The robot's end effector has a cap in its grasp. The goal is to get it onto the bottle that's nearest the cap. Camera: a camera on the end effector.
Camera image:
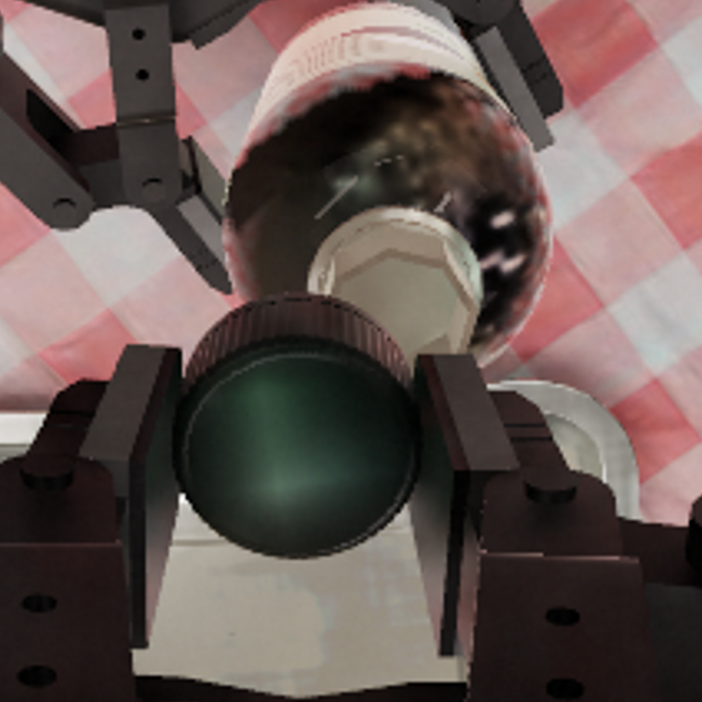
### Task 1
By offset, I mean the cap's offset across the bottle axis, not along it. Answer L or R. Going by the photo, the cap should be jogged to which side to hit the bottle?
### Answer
R
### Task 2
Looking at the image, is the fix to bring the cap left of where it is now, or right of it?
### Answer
The fix is to bring it right.
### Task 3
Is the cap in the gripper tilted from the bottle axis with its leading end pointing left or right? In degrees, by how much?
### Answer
left, 1.8°
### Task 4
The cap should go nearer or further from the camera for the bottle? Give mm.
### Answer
Further, 2.0 mm.
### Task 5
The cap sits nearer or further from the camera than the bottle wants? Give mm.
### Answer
Nearer, 2.0 mm.
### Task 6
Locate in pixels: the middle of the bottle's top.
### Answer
(398, 324)
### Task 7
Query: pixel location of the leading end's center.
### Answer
(297, 399)
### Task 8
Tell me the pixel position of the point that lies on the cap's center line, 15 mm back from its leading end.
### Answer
(297, 449)
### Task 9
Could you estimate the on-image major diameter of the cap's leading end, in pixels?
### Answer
232 px
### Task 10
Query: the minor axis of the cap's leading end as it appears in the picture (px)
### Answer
209 px
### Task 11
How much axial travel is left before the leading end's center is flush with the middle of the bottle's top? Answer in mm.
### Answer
33.1 mm
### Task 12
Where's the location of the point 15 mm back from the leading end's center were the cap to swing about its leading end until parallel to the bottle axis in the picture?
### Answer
(293, 450)
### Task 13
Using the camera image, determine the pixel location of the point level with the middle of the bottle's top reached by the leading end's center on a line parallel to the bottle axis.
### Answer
(305, 313)
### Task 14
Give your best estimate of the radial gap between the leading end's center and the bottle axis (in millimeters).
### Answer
14.4 mm
